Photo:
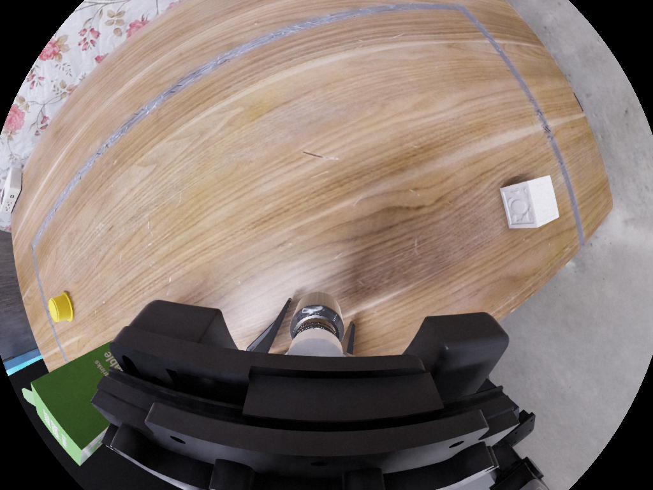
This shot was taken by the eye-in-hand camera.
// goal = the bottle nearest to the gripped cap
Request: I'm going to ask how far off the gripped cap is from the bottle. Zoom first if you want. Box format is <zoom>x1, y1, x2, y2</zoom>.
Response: <zoom>260, 300, 360, 400</zoom>
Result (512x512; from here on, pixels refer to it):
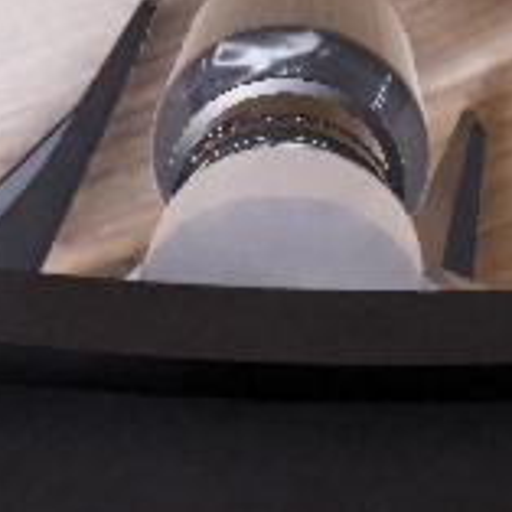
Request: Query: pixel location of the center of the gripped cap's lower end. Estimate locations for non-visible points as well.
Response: (285, 270)
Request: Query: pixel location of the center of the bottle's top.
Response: (282, 236)
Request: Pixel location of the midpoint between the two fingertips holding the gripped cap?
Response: (273, 291)
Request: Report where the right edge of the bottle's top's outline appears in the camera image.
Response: (399, 244)
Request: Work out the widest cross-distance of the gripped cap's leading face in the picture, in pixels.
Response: 270
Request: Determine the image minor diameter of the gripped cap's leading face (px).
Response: 237
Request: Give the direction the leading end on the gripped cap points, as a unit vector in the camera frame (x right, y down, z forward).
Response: [0.00, 0.04, 1.00]
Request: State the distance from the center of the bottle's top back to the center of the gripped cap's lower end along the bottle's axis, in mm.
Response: 6.8
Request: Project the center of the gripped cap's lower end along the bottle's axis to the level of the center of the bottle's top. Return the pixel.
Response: (287, 248)
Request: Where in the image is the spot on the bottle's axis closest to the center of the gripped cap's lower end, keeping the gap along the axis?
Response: (280, 257)
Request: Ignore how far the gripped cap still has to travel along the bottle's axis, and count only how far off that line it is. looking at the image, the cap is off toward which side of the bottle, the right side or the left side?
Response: the right side
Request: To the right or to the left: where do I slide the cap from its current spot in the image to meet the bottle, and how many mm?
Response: To the left, 0.9 mm
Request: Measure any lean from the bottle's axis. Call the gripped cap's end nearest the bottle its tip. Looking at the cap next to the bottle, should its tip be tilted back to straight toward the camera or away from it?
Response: Its tip should be tilted back toward the camera.
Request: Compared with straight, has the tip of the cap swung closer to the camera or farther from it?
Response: farther
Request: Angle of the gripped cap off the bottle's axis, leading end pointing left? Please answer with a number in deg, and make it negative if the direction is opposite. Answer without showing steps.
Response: -0.6
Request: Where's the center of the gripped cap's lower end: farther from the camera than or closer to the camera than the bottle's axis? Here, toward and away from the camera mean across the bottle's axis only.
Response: Farther
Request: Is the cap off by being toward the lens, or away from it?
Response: Away from the lens, 2.0 mm.
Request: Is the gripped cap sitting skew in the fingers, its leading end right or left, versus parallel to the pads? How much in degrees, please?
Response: 2.6 degrees right
